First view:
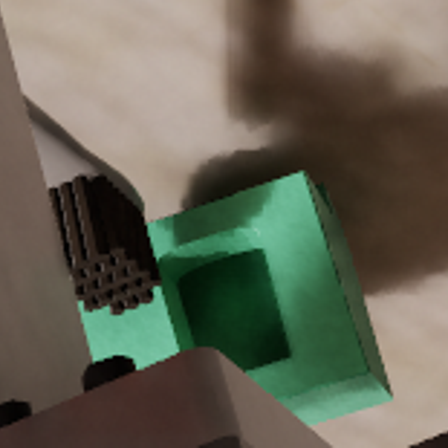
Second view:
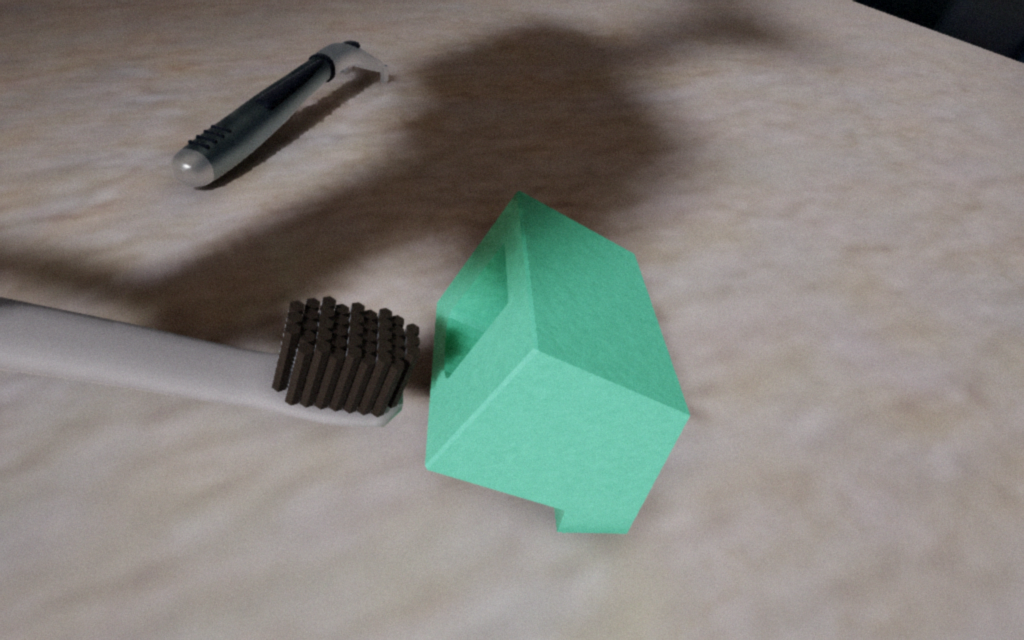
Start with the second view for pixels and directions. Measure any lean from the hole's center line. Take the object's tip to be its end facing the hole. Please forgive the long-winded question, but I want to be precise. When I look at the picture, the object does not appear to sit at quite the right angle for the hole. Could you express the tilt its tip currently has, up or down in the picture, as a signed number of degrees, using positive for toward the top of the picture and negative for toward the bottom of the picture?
+11°
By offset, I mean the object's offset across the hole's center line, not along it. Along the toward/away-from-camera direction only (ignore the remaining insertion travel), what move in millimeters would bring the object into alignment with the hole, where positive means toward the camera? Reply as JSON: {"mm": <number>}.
{"mm": -2.6}
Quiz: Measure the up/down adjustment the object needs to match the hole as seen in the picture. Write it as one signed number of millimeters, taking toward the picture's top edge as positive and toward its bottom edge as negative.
+13.9 mm
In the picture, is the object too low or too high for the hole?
It's too low in the picture.
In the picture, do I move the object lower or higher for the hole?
Move it higher in the picture.
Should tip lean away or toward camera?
away
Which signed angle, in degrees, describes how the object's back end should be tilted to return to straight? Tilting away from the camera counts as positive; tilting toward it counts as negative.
-3°
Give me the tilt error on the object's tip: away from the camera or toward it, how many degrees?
Toward the camera, 3°
